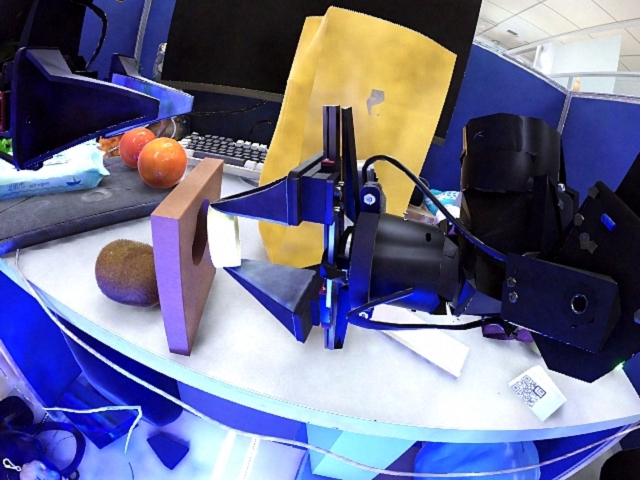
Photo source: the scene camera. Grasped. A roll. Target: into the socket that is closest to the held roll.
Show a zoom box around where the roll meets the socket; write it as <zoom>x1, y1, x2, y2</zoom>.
<zoom>110, 170, 260, 320</zoom>
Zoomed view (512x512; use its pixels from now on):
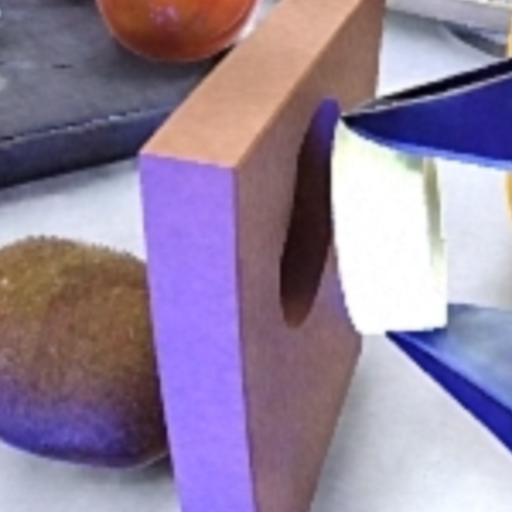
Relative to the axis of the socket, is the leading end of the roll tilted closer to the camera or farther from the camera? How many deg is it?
1° closer
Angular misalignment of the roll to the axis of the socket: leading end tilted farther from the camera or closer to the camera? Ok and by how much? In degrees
1° closer
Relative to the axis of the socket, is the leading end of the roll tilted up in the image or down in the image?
Down
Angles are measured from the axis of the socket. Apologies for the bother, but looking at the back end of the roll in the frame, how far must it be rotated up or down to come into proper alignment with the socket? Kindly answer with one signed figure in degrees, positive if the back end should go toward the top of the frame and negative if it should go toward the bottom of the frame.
-14°
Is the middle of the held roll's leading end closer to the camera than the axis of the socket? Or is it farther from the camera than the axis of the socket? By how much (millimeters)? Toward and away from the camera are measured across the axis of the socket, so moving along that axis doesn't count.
Unclear from this view: probably between 13.0 mm closer and 2.0 mm farther. A closer look or another angle would help.
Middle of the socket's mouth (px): (312, 213)
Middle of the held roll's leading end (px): (351, 223)
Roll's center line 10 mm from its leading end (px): (398, 218)
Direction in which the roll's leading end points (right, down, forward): [-0.98, 0.09, -0.20]
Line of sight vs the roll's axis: 81°
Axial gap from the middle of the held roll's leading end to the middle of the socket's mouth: 8.8 mm
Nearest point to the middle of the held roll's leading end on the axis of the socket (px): (352, 220)
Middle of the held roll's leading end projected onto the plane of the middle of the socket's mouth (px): (312, 216)
